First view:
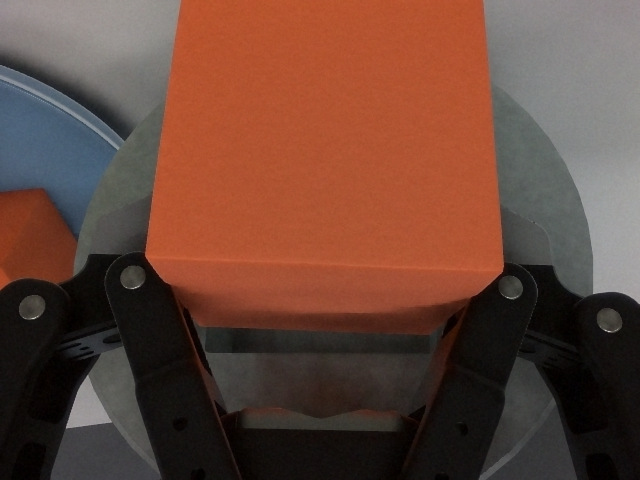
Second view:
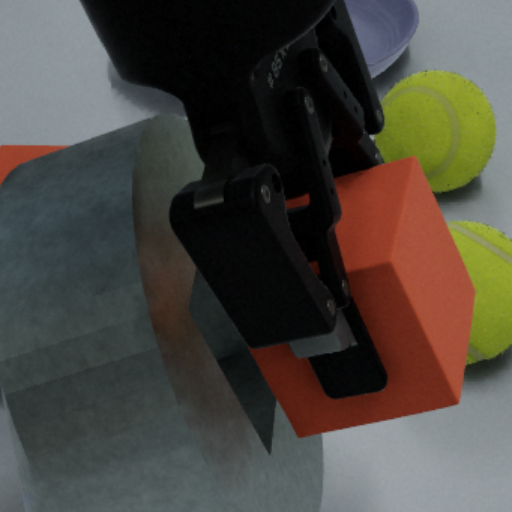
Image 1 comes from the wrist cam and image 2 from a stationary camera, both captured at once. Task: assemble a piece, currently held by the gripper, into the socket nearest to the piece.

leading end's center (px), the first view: [319, 224]
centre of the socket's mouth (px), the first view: [321, 244]
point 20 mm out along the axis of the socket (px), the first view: [313, 218]
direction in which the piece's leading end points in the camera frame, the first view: [-0.03, 0.35, 0.94]
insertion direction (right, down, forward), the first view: [0.11, 0.36, 0.93]
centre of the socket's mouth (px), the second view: [239, 326]
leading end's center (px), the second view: [279, 316]
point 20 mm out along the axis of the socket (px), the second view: [291, 309]
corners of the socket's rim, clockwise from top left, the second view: [209, 201], [282, 339], [270, 457], [187, 310]
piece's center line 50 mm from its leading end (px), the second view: [412, 284]
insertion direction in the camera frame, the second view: [-0.93, 0.30, 0.23]
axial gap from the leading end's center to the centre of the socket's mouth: 15.3 mm
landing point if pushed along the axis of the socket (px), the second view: [239, 328]
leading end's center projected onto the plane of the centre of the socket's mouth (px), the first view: [325, 243]
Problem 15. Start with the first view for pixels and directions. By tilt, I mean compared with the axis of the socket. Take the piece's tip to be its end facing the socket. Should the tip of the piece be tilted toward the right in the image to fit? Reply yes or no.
yes
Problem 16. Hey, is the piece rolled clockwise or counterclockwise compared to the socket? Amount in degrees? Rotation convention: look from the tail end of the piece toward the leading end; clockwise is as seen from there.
clockwise, 1°
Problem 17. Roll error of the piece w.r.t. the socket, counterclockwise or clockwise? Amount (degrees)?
clockwise, 1°
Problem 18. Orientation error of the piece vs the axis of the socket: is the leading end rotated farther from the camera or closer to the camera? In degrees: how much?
farther, 3°
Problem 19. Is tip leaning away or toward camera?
away
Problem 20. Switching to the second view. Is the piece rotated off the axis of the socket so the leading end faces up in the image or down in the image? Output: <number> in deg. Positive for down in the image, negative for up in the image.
-4
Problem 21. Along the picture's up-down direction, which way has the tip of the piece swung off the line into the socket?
Upward
